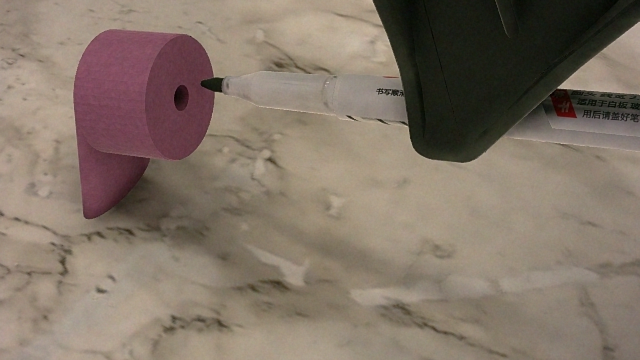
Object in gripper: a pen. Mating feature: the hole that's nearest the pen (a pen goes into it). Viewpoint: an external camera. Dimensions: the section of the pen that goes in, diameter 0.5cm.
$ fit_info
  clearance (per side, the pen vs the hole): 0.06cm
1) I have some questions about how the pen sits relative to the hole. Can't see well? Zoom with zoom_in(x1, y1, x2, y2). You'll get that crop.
zoom_in(140, 10, 320, 190)
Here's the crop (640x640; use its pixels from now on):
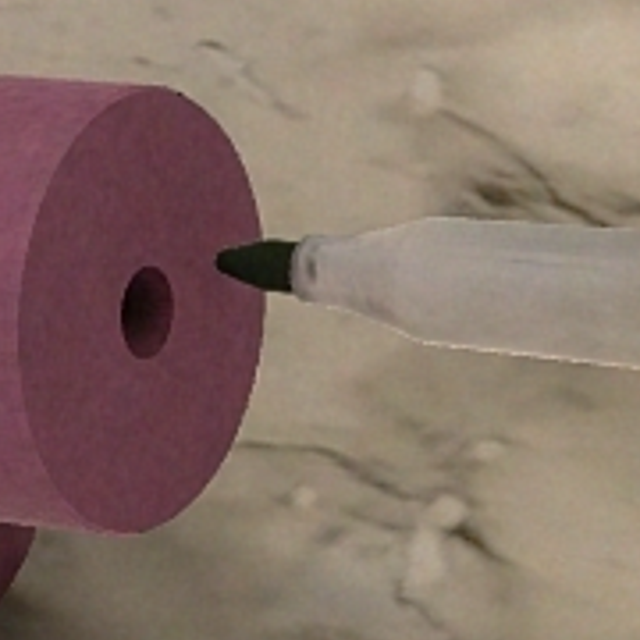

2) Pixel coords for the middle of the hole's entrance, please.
[147, 312]

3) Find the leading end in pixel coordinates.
[216, 260]

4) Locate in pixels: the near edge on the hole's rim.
[121, 310]

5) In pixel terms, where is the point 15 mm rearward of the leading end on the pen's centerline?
[416, 278]

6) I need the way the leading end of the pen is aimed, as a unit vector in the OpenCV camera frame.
[-0.89, -0.11, 0.45]

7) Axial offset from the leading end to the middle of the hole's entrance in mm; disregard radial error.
6.2 mm

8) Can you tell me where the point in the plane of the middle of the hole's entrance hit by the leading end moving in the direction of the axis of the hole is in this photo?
[137, 253]

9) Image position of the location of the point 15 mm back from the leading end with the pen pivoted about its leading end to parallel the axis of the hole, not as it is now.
[416, 279]

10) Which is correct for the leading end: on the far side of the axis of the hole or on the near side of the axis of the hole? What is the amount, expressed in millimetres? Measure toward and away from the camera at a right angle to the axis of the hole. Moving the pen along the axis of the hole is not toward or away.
1.8 mm to the near side

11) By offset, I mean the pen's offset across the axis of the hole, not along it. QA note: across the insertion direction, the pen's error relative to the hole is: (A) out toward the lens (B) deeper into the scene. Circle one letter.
A

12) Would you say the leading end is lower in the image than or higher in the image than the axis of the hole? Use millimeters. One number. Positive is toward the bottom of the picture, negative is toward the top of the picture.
-3.8

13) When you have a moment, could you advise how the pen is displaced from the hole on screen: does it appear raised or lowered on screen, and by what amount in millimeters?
Raised, 3.8 mm

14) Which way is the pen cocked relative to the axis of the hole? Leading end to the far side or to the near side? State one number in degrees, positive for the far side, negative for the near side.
0.2
